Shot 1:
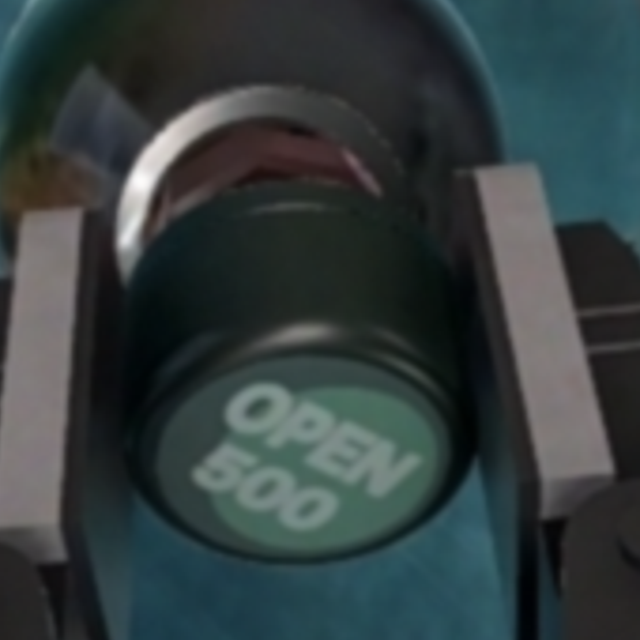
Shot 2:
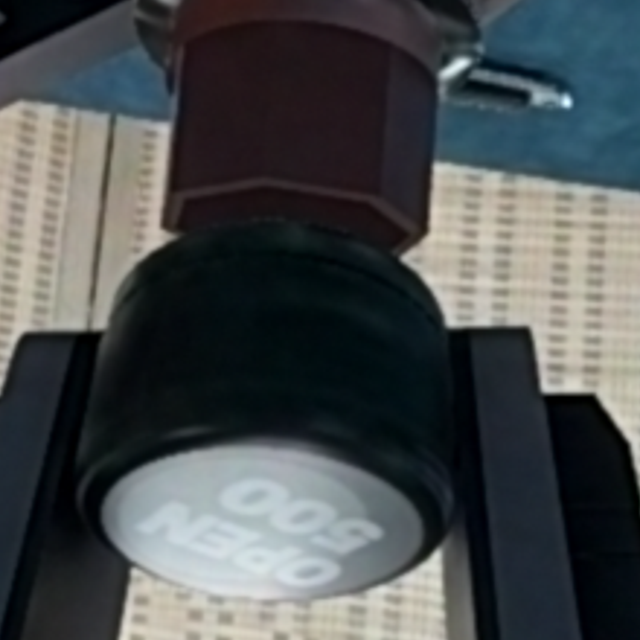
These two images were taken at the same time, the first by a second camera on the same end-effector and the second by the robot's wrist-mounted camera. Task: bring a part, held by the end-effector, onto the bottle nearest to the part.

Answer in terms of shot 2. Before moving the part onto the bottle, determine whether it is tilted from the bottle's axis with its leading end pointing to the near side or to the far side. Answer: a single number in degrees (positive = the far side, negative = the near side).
27
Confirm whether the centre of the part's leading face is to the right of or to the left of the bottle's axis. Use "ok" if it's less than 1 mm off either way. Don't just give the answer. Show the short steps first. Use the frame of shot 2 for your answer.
Leading end at (278, 342), bottle at (291, 231)
Gap along the axis ≈ 10.2 mm
Pushed straight on, it lands at (287, 230)
Its miss has a component of 3.6 px left
Scale that way ≈ 11.1 px/mm
Offset = 3.6 / 11.1 = 0.3 mm
So: ok
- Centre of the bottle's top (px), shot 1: (278, 279)
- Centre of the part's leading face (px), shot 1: (289, 308)
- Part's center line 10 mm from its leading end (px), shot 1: (295, 386)
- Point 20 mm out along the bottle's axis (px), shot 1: (295, 334)
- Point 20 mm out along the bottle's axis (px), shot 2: (273, 452)
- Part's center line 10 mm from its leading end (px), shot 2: (271, 436)
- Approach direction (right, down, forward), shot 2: [0.08, -0.99, 0.13]
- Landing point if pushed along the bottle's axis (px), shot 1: (281, 281)
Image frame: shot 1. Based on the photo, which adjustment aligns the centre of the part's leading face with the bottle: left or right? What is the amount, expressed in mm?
0.3 mm left
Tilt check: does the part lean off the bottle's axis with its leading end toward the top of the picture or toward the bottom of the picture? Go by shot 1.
Up
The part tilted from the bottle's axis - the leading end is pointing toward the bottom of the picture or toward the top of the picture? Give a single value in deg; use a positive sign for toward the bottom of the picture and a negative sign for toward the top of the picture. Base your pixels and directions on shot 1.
-27
